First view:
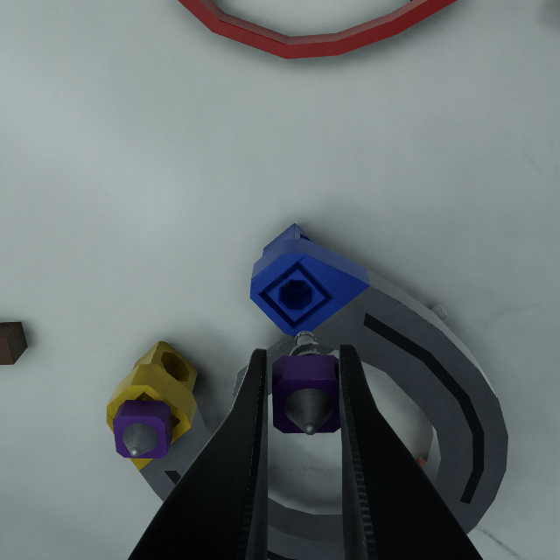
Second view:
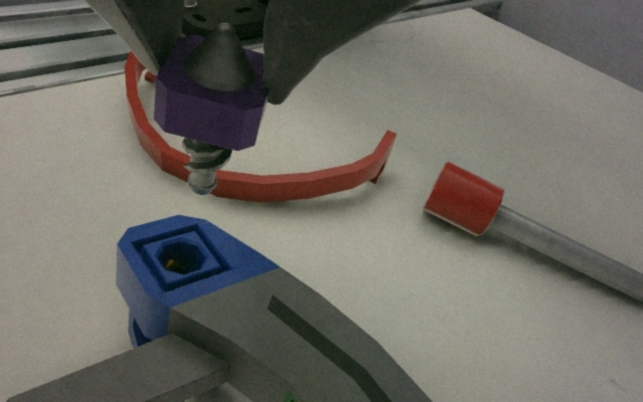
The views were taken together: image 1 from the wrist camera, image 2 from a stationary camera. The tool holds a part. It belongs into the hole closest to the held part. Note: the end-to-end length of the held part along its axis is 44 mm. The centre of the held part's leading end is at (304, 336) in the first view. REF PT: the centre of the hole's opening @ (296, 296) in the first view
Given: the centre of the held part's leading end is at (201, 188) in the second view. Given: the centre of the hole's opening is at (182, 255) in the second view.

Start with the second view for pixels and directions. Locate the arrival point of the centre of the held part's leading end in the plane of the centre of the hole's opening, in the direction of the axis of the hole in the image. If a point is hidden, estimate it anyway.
(190, 263)
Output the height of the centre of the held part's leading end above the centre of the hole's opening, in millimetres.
26.1
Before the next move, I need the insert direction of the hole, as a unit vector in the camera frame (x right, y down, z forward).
[-0.24, 0.77, 0.59]
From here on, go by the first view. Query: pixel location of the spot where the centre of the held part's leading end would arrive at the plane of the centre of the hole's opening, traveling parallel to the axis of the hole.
(304, 302)
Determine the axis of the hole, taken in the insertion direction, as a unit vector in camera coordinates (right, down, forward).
[0.03, -0.41, 0.91]
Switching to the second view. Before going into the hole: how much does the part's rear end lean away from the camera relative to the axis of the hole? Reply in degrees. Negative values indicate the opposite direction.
-7
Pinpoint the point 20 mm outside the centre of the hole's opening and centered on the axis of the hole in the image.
(189, 198)
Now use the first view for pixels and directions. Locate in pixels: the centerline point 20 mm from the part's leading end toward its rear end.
(307, 375)
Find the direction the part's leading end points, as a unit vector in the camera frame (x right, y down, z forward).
[0.00, -0.52, 0.85]
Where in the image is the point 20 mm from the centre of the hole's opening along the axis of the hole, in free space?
(296, 321)
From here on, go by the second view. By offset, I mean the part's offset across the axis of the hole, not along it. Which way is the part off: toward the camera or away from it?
Toward the camera, 2.8 mm.
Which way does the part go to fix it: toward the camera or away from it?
Away from the camera, 2.8 mm.
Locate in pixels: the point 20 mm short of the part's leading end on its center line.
(211, 124)
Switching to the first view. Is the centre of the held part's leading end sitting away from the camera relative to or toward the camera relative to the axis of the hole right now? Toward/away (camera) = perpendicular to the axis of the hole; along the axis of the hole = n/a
Away
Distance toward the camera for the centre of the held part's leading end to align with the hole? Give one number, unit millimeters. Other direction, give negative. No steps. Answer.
2.4
